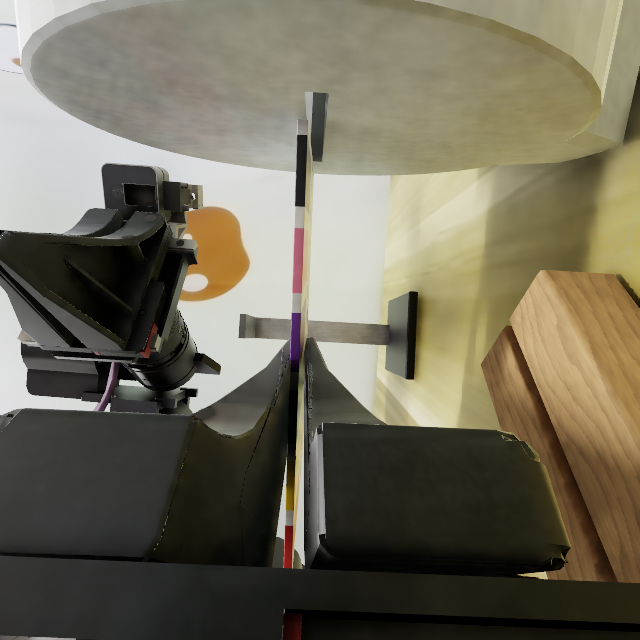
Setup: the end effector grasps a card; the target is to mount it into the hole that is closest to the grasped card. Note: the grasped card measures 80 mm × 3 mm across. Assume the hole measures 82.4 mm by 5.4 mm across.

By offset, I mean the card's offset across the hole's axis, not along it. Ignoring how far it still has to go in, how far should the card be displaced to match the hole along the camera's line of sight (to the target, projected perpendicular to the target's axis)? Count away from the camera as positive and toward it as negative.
-17.2 mm

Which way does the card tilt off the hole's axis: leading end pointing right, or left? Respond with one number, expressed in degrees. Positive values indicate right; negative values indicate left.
-0.7

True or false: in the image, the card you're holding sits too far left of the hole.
True

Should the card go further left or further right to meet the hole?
right

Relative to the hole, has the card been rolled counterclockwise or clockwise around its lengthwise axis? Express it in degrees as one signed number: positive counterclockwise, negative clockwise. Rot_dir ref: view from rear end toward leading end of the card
+1.1

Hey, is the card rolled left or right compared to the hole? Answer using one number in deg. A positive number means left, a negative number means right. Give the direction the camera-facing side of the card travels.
+1.1

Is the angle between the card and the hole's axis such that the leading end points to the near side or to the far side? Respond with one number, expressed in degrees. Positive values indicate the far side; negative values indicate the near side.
+0.5
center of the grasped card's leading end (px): [308, 151]
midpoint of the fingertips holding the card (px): [301, 334]
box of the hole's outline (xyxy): [304, 91, 328, 161]
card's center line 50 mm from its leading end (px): [303, 284]
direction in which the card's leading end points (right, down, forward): [0.05, -0.98, -0.21]
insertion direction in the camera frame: [0.06, -0.97, -0.22]
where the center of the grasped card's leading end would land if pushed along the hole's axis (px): [308, 148]
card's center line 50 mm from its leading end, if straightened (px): [301, 283]
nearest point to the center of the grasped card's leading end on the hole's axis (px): [316, 141]
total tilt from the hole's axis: 0.9 deg
